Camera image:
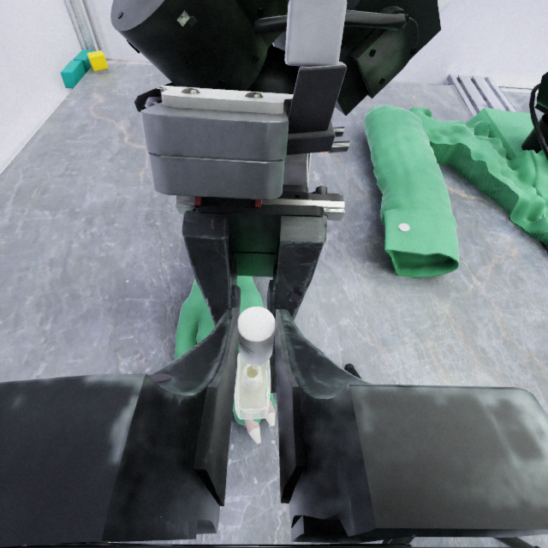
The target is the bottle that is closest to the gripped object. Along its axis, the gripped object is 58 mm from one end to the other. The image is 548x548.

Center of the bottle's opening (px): (252, 371)
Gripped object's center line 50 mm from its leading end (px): (256, 330)
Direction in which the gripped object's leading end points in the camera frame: [-0.05, 0.53, 0.85]
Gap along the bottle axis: 7.9 mm
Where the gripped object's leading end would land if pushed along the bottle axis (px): (256, 371)
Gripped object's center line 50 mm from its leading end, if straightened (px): (257, 323)
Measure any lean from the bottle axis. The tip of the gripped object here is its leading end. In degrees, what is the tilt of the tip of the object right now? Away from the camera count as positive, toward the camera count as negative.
+4°
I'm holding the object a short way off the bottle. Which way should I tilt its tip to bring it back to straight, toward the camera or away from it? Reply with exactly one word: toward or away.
toward
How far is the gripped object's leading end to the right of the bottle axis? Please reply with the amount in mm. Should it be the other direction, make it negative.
+2.3
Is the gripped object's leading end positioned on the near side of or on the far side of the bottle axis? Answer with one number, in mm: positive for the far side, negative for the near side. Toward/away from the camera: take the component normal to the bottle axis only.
0.0
